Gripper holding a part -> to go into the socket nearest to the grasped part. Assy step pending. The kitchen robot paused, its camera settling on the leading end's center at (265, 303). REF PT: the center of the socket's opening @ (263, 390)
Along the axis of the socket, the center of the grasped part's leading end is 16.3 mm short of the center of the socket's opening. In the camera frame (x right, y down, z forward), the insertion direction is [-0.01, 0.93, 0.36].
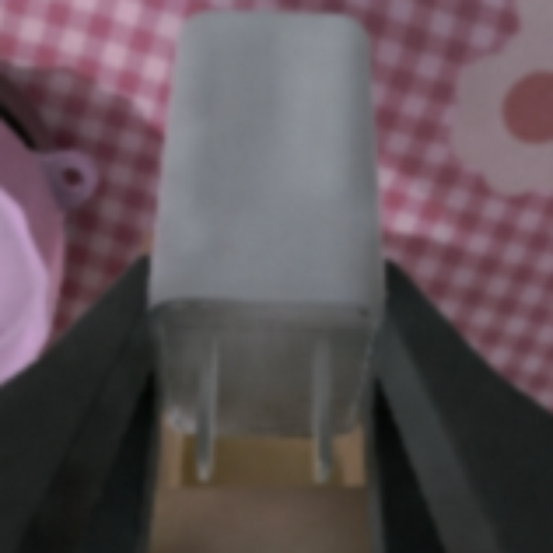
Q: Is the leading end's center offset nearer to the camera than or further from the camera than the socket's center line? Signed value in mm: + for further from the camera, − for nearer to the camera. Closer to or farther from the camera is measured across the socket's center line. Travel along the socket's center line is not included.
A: 0.1
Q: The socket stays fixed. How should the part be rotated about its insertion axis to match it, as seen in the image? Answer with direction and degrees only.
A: counterclockwise 2 degrees
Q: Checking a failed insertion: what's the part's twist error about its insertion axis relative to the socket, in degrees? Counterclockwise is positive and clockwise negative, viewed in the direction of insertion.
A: -2°
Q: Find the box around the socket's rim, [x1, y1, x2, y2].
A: [163, 313, 372, 487]
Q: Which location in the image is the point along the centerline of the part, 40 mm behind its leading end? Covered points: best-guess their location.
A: (271, 137)
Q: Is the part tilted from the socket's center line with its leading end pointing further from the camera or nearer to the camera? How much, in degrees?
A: Further, 30 degrees
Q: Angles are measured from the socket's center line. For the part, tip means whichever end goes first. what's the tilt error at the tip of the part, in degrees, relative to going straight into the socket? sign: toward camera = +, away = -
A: -30°
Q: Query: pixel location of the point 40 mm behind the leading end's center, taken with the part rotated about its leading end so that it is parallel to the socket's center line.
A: (267, 46)
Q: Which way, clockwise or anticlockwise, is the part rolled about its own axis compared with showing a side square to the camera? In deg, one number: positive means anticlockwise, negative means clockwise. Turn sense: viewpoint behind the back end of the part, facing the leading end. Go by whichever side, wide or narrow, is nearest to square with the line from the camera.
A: 1
